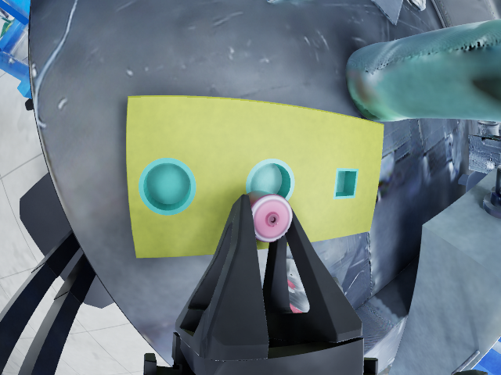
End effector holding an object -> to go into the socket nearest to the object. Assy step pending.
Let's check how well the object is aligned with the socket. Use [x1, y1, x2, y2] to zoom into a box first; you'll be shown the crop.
[160, 150, 310, 300]
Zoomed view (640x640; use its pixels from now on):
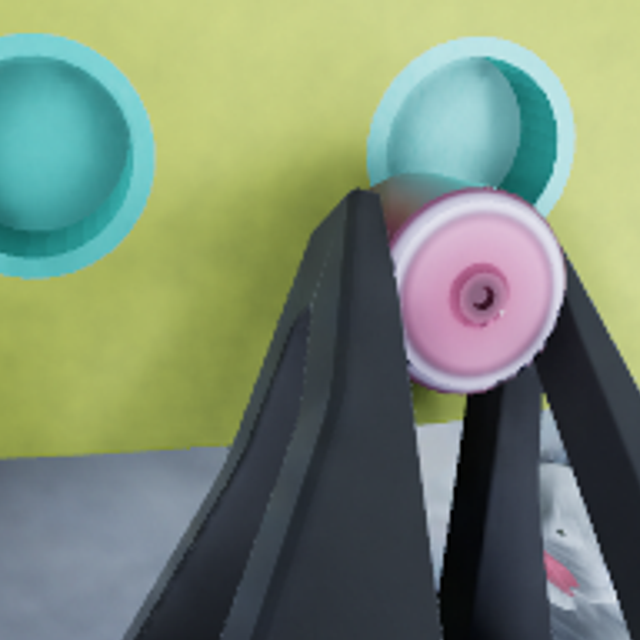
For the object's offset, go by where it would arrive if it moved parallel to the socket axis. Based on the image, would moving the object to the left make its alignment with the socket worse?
Yes
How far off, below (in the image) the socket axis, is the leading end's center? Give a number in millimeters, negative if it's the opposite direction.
+14.4
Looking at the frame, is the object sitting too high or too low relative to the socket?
Too low
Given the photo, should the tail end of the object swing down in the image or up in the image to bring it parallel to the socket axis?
Down
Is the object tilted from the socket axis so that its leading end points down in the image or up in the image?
Down
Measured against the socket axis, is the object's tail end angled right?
Yes
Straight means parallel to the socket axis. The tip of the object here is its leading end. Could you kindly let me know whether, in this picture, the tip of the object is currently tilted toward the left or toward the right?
The tip is tilted toward the left.
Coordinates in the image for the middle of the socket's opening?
[475, 149]
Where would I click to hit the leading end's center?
[416, 264]
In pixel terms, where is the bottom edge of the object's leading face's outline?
[419, 353]
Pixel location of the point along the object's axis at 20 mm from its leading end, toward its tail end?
[479, 295]
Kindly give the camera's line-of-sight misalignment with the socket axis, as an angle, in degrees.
26 degrees
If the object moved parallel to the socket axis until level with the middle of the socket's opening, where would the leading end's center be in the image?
[405, 254]
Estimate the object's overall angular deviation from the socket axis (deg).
8 degrees
